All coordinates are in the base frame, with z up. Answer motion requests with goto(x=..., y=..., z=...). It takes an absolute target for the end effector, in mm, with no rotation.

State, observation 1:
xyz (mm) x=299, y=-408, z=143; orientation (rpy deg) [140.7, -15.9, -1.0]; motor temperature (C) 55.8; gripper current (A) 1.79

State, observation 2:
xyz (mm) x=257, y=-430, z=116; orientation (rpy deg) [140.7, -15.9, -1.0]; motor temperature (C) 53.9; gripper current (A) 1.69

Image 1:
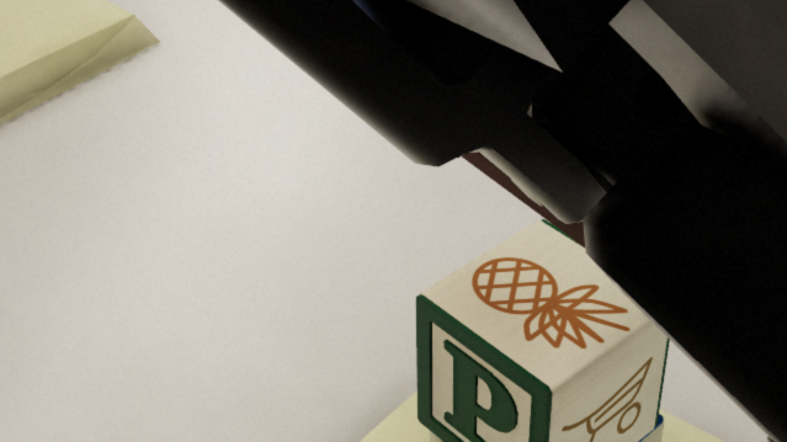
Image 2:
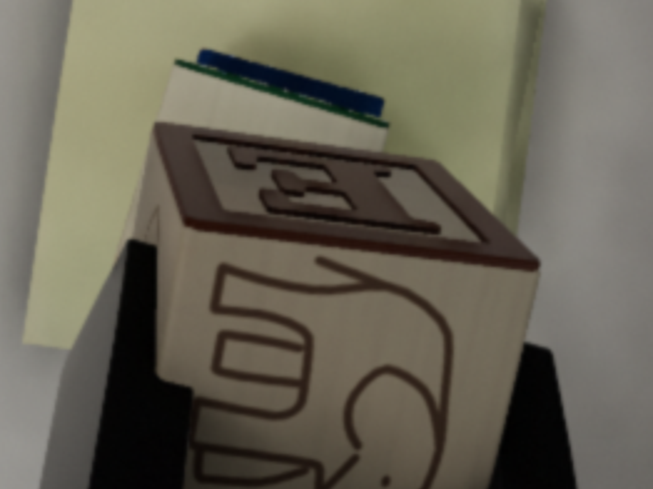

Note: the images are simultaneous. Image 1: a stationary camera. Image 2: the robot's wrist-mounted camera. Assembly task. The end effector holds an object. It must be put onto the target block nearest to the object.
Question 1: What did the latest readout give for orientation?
[140.7, -15.9, -1.0]

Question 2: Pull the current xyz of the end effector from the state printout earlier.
x=257, y=-430, z=116

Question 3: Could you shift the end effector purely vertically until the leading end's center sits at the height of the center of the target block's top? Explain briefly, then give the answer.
Now at x=257, y=-430, z=116
Move by x=0, y=0, z=-37
x: 257 + 0 = 257
y: -430 + 0 = -430
z: 116 - 37 = 79
=> goto(x=257, y=-430, z=79)

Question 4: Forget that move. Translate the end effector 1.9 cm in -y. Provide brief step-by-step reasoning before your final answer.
Now at x=257, y=-430, z=116
Move by x=0, y=-19, z=0
x: 257 + 0 = 257
y: -430 - 19 = -449
z: 116 + 0 = 116
=> goto(x=257, y=-449, z=116)
